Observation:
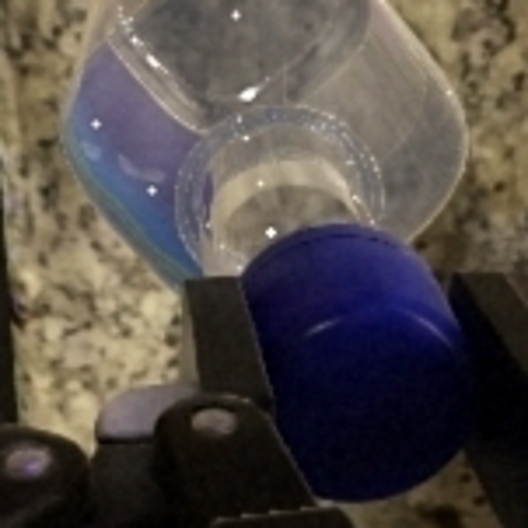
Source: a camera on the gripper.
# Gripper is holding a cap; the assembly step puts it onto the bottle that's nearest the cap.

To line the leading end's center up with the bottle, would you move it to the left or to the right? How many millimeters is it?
3.1 mm left
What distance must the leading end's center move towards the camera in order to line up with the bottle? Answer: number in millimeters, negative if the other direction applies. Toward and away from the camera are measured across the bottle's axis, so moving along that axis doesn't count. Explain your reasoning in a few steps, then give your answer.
Leading end at (332, 322), bottle at (292, 258)
Gap along the axis ≈ 5.1 mm
Pushed straight on, it lands at (327, 306)
Its miss has a component of 55.7 px further from the camera
Scale that way ≈ 6.44 px/mm
Offset = 55.7 / 6.44 = 8.6 mm
Answer: 8.6
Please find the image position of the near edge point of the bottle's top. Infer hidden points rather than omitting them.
(270, 176)
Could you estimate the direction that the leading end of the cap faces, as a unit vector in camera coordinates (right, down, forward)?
[-0.03, -0.34, 0.94]
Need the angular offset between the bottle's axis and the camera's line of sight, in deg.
25
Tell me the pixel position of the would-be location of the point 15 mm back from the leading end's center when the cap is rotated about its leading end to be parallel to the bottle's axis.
(347, 377)
